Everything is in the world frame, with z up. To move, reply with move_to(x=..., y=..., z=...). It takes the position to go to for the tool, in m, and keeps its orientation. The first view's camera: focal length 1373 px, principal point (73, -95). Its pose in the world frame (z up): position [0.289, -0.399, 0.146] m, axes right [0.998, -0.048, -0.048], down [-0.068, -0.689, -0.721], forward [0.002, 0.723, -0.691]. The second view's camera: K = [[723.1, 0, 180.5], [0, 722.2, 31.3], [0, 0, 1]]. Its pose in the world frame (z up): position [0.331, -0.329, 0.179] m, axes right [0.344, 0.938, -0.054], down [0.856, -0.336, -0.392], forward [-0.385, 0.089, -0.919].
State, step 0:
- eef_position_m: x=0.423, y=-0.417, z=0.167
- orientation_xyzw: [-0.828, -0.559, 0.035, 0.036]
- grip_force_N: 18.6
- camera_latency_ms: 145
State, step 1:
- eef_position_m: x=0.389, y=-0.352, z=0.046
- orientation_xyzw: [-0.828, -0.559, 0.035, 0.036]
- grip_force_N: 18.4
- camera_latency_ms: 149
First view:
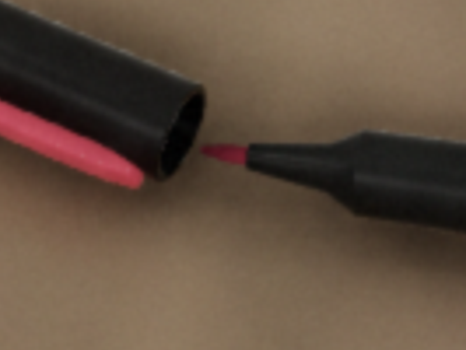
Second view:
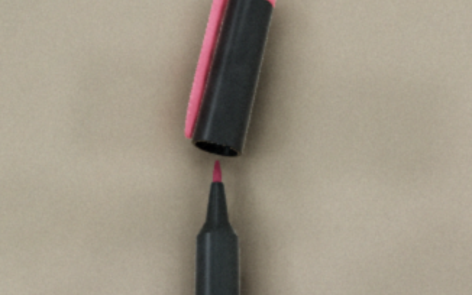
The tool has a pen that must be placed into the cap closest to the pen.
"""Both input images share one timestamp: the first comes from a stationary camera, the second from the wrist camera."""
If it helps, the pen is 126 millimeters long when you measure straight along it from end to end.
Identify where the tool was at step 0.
x=0.423, y=-0.417, z=0.167
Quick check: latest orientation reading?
[-0.828, -0.559, 0.035, 0.036]
